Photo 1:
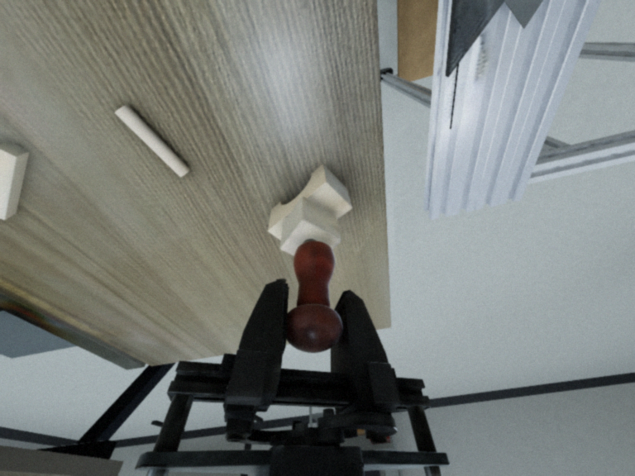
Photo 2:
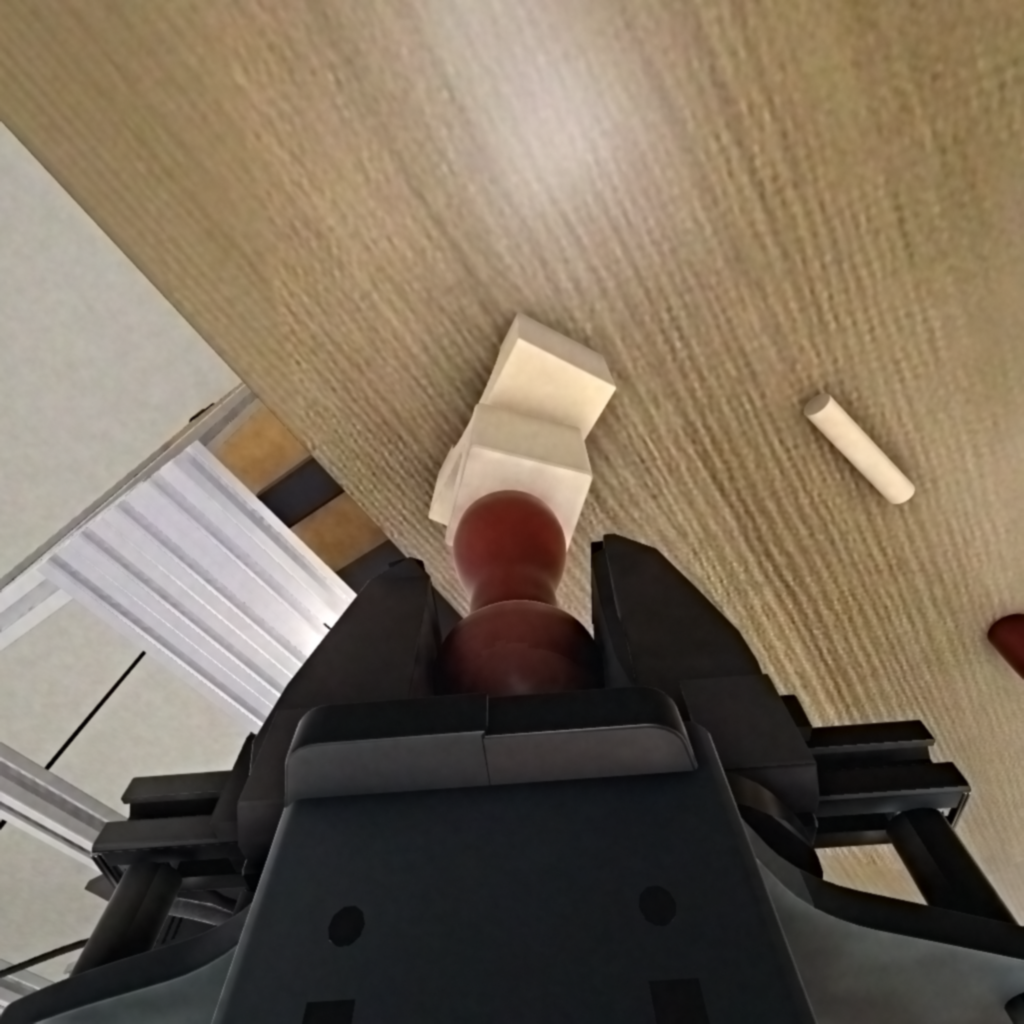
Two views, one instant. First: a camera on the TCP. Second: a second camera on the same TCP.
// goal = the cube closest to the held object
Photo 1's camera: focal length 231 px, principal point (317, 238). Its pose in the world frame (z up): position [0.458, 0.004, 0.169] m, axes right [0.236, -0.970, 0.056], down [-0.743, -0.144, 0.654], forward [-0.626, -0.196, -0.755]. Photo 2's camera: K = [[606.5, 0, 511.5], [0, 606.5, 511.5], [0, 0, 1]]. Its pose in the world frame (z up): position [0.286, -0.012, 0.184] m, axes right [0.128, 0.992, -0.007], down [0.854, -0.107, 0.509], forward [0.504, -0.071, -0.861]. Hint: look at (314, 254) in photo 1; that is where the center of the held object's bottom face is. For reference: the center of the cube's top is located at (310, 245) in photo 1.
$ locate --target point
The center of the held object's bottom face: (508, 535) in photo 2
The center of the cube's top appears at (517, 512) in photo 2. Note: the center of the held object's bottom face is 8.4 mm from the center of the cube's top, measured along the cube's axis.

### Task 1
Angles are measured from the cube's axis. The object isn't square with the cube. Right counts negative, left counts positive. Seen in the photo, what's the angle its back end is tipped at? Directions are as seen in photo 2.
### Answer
-3°
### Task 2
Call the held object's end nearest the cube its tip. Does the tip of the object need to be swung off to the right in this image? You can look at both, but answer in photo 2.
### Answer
Yes.
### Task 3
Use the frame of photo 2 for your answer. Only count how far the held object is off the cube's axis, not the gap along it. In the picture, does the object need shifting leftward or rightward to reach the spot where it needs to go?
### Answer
It needs shifting rightward.
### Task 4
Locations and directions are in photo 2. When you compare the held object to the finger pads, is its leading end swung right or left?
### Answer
Left
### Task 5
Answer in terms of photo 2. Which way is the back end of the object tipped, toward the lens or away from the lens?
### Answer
Toward the lens
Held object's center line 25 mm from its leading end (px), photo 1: (313, 288)
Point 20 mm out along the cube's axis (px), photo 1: (311, 268)
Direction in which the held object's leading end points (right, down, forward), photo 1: [0.01, -0.68, 0.74]
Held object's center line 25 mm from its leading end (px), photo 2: (513, 599)
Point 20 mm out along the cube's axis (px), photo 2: (517, 560)
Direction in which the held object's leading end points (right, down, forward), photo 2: [-0.04, -0.46, 0.88]
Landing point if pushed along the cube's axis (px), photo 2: (508, 516)
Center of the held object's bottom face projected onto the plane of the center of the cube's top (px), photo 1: (313, 245)
